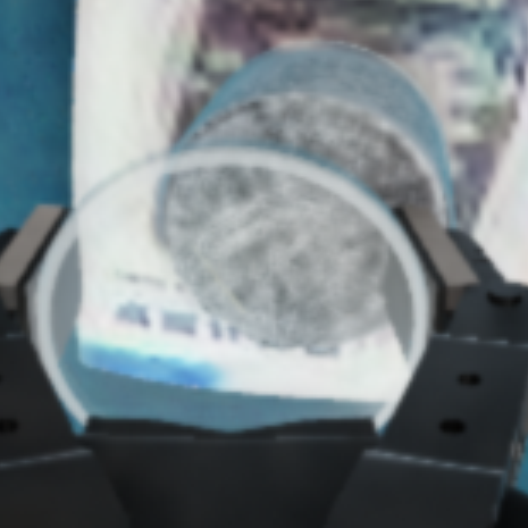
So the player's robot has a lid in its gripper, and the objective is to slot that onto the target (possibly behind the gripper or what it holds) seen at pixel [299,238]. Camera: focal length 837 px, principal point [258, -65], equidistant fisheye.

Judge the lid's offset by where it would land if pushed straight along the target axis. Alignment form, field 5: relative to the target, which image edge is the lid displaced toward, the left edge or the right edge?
Left edge

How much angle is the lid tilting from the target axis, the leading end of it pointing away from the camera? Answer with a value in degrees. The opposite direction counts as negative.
+8

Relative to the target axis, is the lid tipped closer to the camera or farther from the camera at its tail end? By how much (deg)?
8° closer

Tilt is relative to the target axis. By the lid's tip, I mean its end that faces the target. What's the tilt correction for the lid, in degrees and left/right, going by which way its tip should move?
9° right

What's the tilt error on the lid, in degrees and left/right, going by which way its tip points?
9° left

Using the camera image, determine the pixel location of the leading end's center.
[232, 315]

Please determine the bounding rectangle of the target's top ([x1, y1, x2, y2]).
[150, 92, 456, 363]

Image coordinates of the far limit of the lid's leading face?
[187, 457]

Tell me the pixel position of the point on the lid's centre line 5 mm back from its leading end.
[231, 329]

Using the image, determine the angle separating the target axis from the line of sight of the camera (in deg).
28

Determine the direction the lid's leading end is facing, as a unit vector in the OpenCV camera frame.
[-0.02, -0.02, 1.00]

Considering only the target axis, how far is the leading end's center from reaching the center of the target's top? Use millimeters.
29 mm

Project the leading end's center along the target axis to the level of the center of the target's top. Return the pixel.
[262, 235]
